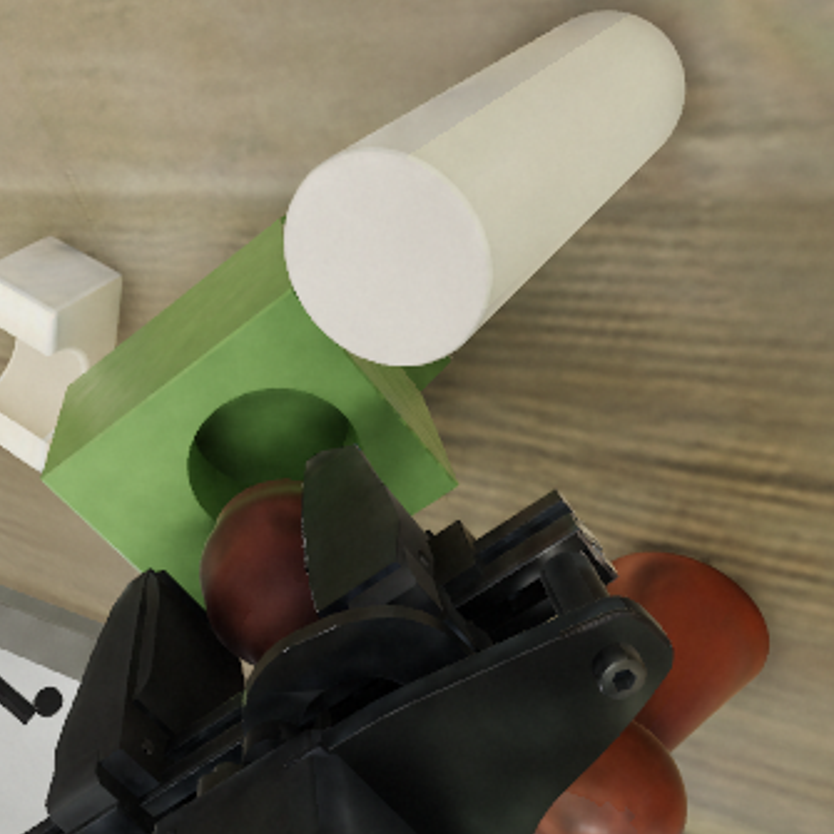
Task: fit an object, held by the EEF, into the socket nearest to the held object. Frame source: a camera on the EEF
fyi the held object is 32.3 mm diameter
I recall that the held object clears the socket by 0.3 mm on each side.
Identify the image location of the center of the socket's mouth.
(275, 467)

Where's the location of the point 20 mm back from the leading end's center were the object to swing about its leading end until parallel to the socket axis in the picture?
(286, 597)

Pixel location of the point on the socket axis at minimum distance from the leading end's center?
(276, 472)

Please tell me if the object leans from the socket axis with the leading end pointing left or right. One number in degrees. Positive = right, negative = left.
-4

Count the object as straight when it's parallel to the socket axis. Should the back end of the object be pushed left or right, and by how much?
Left, 4°

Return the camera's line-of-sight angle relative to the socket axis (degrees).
31°

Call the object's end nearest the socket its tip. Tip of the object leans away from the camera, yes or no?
No

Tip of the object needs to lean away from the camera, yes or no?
Yes

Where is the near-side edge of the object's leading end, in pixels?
(274, 478)

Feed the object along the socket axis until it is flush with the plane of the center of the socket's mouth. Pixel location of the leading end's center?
(279, 526)

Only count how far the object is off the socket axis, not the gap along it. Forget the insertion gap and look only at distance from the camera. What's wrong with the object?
Too far from the camera.

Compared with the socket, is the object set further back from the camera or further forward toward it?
Further back

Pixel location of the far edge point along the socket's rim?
(283, 539)

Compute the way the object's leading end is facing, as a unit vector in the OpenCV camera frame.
[-0.08, -0.55, 0.83]

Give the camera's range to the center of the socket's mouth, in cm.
18.8 cm

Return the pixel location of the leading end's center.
(279, 532)

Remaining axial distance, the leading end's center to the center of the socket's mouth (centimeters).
0.19 cm
